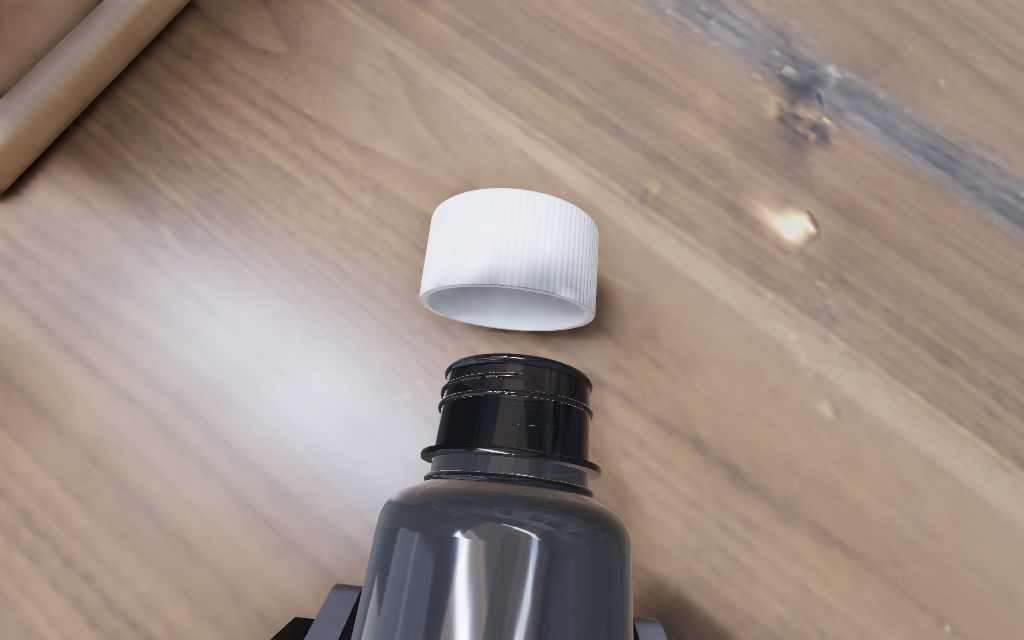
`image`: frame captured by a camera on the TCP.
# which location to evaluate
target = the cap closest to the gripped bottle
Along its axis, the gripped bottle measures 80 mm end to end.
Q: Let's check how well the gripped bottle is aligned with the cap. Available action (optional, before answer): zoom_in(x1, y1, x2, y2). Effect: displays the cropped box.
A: zoom_in(270, 70, 840, 640)
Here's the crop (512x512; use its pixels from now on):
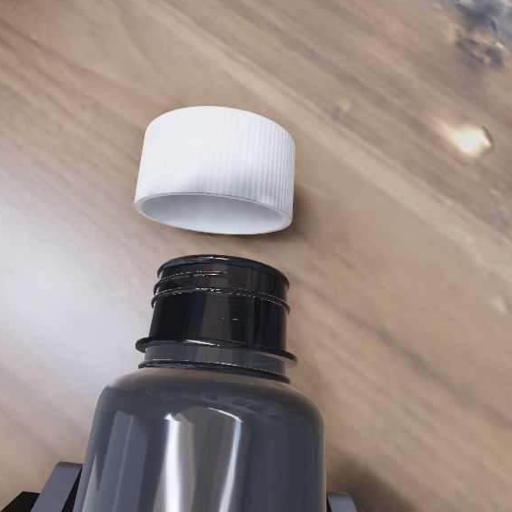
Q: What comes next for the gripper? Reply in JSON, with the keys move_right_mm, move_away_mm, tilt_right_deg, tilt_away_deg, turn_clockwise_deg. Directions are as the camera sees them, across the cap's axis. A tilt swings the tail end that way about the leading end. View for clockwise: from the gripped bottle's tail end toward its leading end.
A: {"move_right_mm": -3.9, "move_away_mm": -8.1, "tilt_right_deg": 0, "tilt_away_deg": 14, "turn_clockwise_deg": 0}
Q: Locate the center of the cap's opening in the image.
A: [212, 217]
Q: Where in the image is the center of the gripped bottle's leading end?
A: [223, 278]
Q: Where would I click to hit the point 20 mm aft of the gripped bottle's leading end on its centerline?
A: [215, 363]
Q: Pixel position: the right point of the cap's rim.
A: [284, 224]
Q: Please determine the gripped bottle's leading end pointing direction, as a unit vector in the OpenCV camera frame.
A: [0.10, -0.88, 0.46]
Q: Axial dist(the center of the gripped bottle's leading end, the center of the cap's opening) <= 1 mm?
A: no
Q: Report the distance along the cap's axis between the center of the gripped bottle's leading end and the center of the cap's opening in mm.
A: 13 mm
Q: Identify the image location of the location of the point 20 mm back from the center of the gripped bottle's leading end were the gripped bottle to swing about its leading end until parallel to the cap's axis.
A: [215, 363]
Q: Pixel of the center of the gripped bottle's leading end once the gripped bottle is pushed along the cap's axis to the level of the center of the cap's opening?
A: [227, 226]
